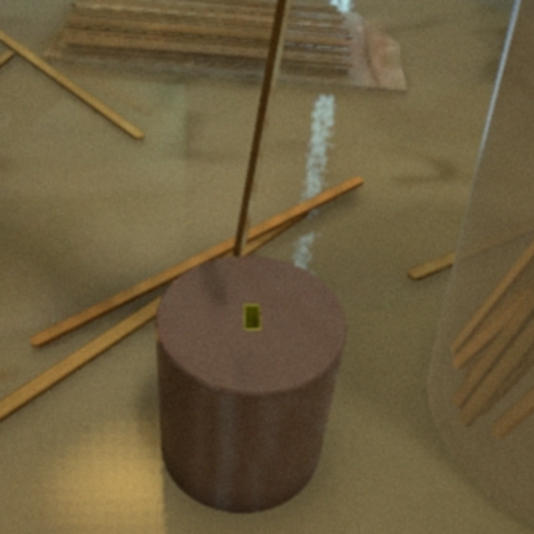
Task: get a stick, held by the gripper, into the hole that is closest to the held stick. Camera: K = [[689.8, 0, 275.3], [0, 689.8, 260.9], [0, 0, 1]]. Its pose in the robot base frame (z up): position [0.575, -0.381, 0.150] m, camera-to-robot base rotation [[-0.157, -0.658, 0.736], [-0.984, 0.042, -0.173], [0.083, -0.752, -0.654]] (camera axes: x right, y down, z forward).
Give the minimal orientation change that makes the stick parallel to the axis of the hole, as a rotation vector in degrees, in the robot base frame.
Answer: [-5, 0, 0]
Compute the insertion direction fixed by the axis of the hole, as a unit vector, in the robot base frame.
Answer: [0.00, 0.00, -1.00]
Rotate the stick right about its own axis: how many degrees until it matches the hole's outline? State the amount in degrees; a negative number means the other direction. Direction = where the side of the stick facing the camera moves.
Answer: 18
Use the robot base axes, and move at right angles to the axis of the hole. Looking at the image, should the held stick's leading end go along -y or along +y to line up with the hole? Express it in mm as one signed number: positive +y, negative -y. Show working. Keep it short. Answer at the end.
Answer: Move right ≈ 3.7 mm, along [-0.18, -0.98, 0.00]
Move farther from the camera ≈ 0.1 mm, along [0.98, -0.18, 0.00]
y: 3.7 × -0.98 + 0.1 × -0.18 = -3.6 mm
Final answer: -3.6
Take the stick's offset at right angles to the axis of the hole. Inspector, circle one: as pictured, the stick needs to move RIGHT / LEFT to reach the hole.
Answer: Right
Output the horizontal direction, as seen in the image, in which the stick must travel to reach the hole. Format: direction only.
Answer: right
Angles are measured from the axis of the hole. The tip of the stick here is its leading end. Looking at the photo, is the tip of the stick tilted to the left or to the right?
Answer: To the left.
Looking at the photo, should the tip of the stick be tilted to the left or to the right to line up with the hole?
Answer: To the right.
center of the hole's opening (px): (252, 316)
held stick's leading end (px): (238, 254)
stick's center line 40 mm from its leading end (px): (273, 64)
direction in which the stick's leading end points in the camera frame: [-0.17, 0.75, 0.64]
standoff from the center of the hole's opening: 17.3 mm
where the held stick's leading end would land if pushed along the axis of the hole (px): (234, 315)
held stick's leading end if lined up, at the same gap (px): (257, 255)
